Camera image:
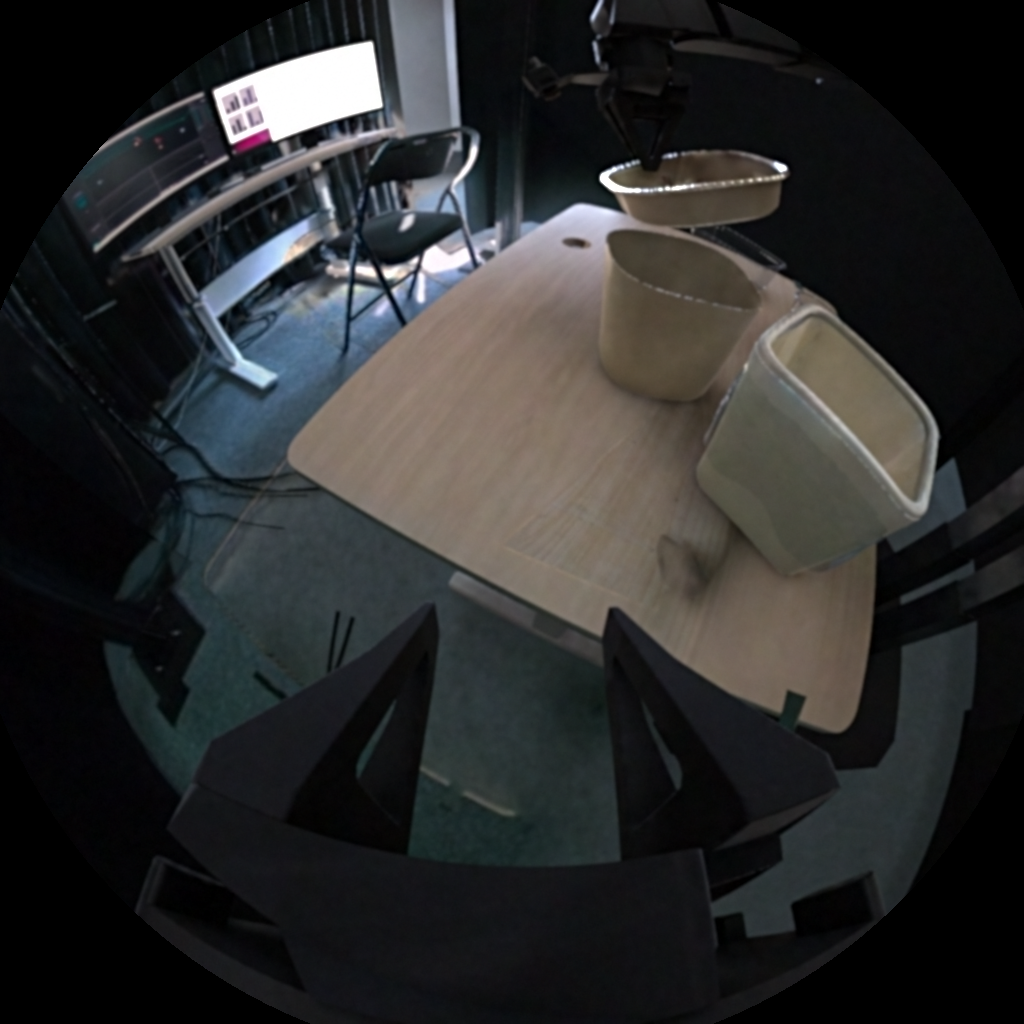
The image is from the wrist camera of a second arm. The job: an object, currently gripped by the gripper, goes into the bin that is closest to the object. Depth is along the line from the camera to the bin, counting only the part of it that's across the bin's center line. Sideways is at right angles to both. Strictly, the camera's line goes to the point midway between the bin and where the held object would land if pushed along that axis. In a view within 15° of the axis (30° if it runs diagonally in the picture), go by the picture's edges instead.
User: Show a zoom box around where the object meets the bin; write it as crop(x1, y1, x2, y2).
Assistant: crop(550, 90, 810, 350)
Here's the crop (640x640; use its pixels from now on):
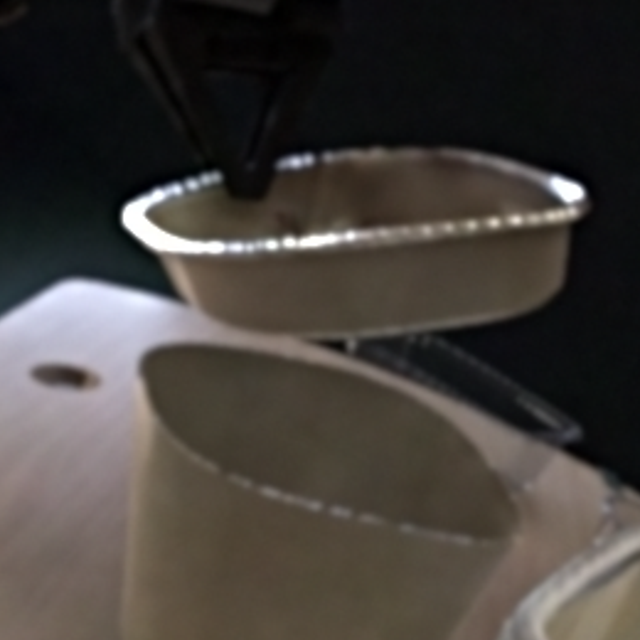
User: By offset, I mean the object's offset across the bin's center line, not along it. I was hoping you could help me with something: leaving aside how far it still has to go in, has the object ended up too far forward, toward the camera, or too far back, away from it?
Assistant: back
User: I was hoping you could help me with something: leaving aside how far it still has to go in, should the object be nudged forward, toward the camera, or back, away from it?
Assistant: forward
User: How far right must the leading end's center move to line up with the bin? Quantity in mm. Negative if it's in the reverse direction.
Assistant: 3.6
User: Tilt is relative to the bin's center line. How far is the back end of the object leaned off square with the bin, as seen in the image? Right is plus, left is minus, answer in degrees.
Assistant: -24°
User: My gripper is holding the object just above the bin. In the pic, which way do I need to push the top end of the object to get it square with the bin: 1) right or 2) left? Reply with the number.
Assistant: 1
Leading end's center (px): (365, 278)
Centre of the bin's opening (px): (333, 425)
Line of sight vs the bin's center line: 69°
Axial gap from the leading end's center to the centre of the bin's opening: 58.4 mm
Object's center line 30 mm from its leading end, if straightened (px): (384, 205)
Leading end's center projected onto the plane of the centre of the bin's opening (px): (327, 412)
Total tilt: 25°
